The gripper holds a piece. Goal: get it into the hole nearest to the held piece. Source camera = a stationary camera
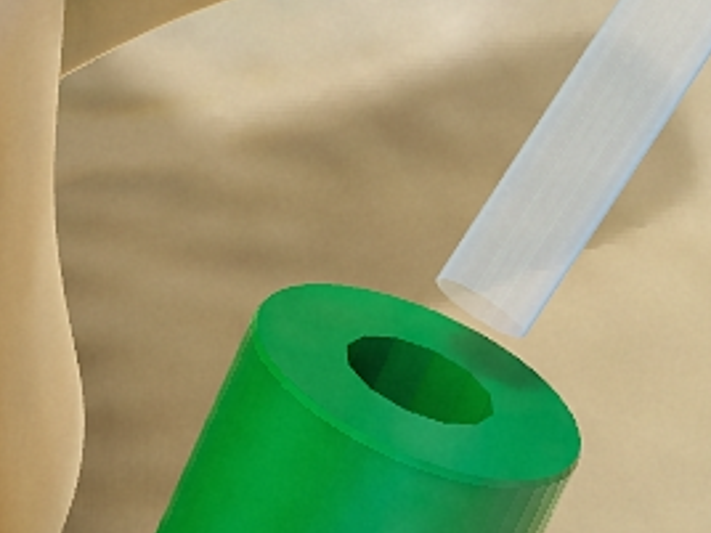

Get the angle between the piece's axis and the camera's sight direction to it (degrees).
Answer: 78

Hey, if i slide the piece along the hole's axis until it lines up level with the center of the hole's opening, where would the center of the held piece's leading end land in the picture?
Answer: x=455, y=361

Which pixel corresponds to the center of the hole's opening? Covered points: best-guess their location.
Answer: x=419, y=379

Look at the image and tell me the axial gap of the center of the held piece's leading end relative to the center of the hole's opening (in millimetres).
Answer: 4.8

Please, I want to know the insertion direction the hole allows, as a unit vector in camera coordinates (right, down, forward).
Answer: [-0.39, 0.84, 0.37]

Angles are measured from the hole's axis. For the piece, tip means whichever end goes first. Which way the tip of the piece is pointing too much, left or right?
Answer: It points too much to the left.

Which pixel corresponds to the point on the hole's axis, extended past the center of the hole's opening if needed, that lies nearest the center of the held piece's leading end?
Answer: x=445, y=325

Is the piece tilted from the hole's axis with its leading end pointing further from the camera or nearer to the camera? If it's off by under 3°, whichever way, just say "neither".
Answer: Nearer

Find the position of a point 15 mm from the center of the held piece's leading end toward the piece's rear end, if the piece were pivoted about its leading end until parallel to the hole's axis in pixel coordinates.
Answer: x=559, y=138

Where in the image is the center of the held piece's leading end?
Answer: x=480, y=308

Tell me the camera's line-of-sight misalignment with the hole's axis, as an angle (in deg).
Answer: 66

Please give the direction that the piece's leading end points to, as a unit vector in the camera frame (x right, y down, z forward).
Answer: [-0.54, 0.82, 0.19]

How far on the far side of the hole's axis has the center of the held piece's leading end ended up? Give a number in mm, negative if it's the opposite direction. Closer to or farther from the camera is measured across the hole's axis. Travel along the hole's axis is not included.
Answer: 5.8

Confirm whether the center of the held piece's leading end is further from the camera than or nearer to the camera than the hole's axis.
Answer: Further

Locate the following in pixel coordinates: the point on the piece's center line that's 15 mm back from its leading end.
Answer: x=588, y=142
